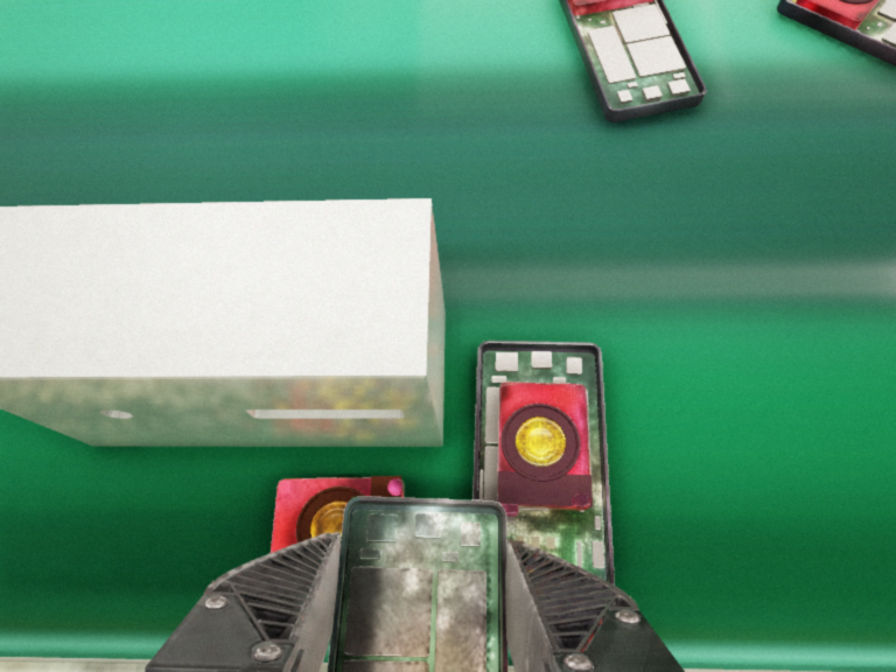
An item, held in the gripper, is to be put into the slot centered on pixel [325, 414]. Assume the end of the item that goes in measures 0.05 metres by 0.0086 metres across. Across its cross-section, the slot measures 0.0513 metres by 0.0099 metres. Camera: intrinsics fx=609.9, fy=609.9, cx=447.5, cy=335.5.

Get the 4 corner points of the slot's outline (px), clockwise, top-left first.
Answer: (244, 409), (401, 409), (405, 418), (254, 418)

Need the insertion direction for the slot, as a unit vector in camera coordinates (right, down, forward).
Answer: [0.01, -0.92, 0.40]

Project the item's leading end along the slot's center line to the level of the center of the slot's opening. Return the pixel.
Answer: (428, 416)

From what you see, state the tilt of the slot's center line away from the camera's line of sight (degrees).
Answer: 74°

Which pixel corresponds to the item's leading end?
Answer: (426, 500)

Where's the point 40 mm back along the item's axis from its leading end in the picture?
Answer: (420, 643)

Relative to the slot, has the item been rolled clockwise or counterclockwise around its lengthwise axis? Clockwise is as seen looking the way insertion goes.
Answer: Clockwise

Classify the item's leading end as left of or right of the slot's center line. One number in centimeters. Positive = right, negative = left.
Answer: 3.37

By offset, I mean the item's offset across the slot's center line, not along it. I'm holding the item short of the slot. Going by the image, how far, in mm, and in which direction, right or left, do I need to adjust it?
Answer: 33.7 mm, left

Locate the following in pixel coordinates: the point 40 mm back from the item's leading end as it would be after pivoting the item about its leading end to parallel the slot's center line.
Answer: (422, 642)

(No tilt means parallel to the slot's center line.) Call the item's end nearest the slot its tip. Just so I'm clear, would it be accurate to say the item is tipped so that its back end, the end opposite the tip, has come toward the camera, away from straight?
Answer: Yes

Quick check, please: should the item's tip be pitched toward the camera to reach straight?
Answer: Yes

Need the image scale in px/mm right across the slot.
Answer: 3.1
